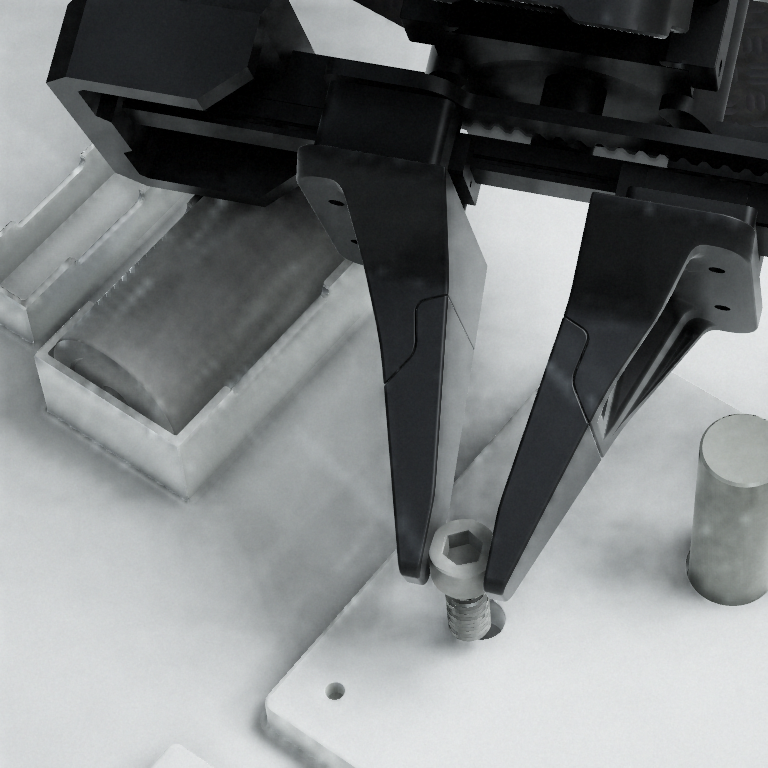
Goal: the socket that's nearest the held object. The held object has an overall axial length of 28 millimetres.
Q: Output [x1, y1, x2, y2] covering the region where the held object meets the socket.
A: [390, 520, 600, 730]
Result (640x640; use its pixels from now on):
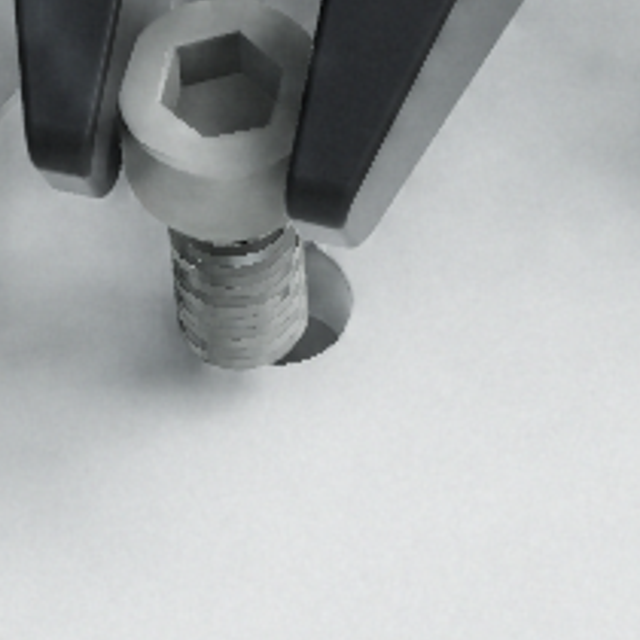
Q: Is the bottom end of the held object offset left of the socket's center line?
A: Yes
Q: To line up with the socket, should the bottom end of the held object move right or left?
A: Right
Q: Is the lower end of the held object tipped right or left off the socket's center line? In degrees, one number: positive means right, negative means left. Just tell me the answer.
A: 1
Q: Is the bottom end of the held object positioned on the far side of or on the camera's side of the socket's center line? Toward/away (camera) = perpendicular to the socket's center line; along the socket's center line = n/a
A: Camera's side
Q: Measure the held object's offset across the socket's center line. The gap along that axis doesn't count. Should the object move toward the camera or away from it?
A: away
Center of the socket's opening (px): (280, 301)
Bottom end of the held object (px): (243, 317)
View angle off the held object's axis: 30°
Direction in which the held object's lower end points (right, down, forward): [0.07, 0.57, 0.82]
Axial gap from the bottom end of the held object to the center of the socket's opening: 4.1 mm
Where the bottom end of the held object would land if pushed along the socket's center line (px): (244, 350)
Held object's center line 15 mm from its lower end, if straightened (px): (238, 195)
